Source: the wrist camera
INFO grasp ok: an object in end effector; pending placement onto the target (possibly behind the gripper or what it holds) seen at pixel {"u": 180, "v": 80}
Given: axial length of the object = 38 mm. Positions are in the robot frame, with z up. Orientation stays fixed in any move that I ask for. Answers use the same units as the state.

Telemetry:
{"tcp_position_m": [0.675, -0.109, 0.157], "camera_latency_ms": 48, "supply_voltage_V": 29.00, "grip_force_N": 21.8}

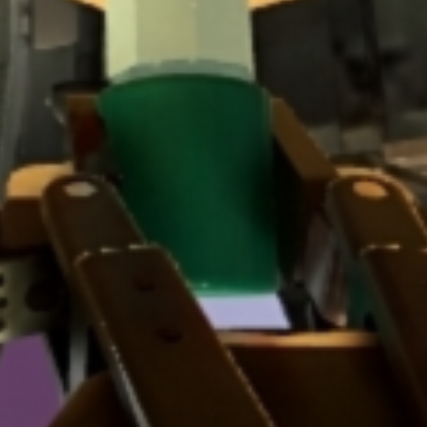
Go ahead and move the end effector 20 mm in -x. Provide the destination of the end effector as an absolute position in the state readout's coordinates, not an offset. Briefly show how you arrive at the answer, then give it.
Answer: Now at [0.675, -0.109, 0.157]
Move by [-0.020, 0.000, 0.000]
x: 0.675 - 0.020 = 0.655
y: -0.109 + 0.000 = -0.109
z: 0.157 + 0.000 = 0.157
Final answer: [0.655, -0.109, 0.157]
